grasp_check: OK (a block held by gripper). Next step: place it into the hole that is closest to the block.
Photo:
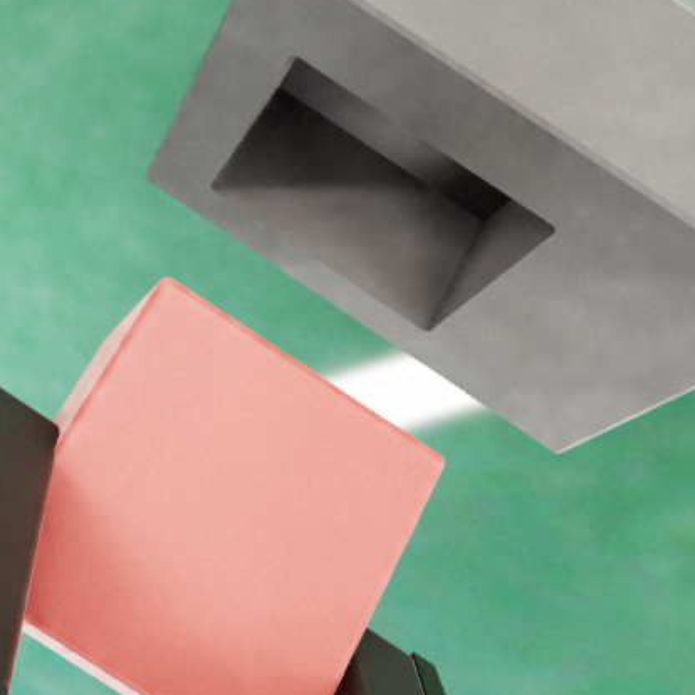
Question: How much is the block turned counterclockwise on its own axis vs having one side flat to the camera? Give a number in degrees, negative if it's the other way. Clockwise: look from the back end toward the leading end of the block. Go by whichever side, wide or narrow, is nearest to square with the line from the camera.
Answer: -10
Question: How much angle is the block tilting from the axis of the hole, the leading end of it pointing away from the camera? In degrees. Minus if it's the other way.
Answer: -8
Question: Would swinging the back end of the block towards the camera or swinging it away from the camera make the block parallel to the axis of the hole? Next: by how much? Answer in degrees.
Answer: 8° towards
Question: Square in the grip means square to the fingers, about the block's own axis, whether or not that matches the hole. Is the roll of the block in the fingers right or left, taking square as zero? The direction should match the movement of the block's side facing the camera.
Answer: left
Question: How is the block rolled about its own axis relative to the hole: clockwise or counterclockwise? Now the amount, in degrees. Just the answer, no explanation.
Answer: 4° clockwise
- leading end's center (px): (260,390)
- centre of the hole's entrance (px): (365,206)
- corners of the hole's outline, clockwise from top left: (291,52), (558,229), (427,333), (209,187)
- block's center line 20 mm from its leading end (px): (173,544)
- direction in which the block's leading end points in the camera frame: [0.49, -0.78, 0.39]
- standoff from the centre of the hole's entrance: 29 mm
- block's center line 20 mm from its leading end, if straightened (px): (173,538)
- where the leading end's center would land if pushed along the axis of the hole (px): (367,208)
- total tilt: 8°
